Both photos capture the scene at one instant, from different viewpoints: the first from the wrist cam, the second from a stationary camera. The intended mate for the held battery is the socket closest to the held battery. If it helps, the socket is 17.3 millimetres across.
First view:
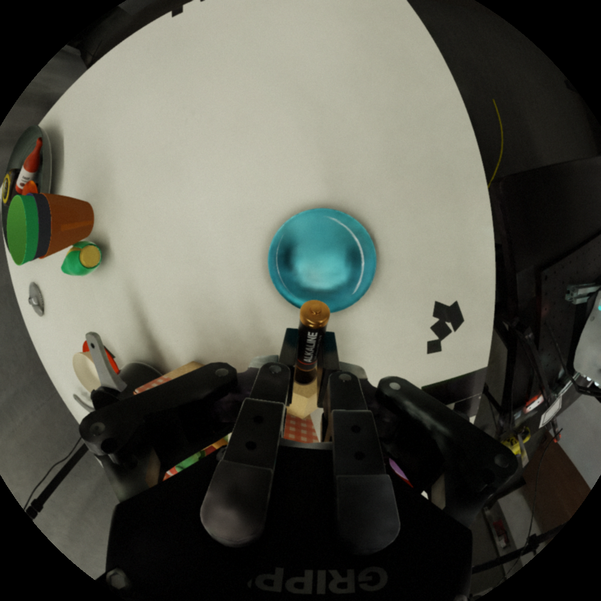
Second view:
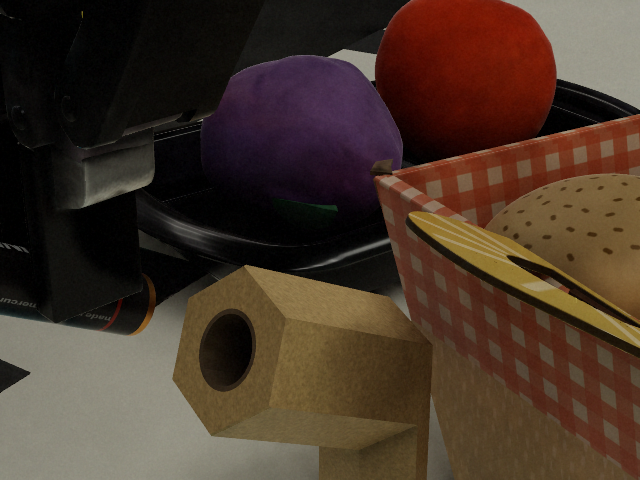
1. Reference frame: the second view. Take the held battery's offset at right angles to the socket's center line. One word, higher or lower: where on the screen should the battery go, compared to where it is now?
lower
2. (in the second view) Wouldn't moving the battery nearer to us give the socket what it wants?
No
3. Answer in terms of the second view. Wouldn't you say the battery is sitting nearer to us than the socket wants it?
Yes
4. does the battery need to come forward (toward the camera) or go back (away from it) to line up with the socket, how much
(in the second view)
back, 2.0 mm
